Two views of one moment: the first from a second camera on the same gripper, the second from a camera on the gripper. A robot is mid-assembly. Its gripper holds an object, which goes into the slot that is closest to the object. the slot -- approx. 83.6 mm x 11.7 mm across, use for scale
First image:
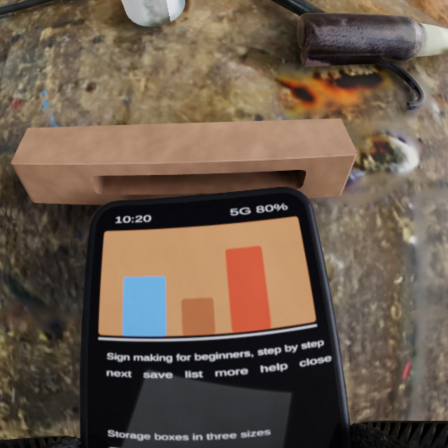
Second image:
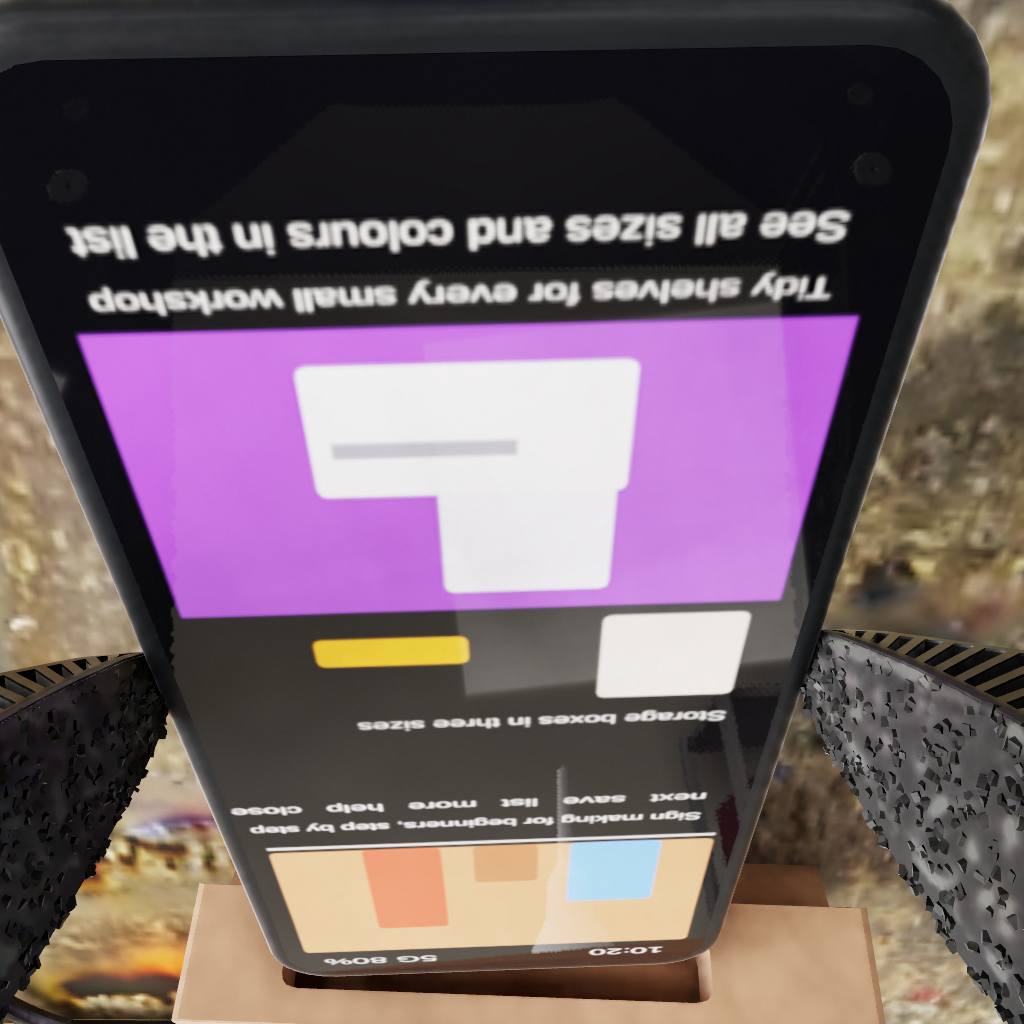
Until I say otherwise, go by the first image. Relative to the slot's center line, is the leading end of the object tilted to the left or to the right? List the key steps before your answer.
Leading end at (199, 198)
50 mm back along its center line: (206, 334)
If it were straight, that would be at (201, 329)
The difference has a component of 5.2 px to the right
At about 3.29 px/mm, that's 5.2 / 3.29 = 1.6 mm
Its rear end leans asin(1.6 / 50) = 2° that way, so its leading end points to the left
=> Left

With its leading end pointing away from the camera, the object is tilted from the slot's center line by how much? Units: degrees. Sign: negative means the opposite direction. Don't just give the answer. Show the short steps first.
If it were straight, the object would be seen about 52° from end-on
It's seen about 63° from end-on
Its rear end leans 63 - 52 = 11° further from the camera, so its leading end points nearer to the camera
=> -11

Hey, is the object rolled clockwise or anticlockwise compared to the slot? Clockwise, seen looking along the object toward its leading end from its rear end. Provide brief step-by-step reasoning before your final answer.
Across its leading end, its midline runs from (107, 204) to (292, 189)
Matched to the slot, that would run from (106, 201) to (291, 192)
So it's rolled about 4° anticlockwise
=> Anticlockwise

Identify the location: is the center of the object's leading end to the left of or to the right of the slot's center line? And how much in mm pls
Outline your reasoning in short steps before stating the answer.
Leading end at (199, 198), slot at (198, 184)
Gap along the axis ≈ 5.8 mm
Pushed straight in, it lands at (198, 186)
Its miss has a component of 0.8 px to the right
Scale that way ≈ 2.61 px/mm
Offset = 0.8 / 2.61 = 0.3 mm
=> 0.3 mm right

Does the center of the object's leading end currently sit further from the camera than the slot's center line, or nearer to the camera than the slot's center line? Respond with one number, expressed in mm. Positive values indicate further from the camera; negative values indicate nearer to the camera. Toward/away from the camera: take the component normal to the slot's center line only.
1.6

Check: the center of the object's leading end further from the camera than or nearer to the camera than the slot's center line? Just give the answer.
Further
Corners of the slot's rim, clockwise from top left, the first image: (88, 175), (307, 169), (302, 188), (95, 194)
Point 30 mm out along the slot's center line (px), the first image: (199, 253)
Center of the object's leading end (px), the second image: (496, 947)
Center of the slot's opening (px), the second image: (497, 962)
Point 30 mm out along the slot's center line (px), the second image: (498, 926)
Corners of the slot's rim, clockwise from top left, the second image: (289, 923), (709, 939), (713, 1003), (279, 987)
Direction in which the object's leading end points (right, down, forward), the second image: [0.01, 0.72, 0.70]
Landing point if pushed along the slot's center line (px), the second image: (496, 954)
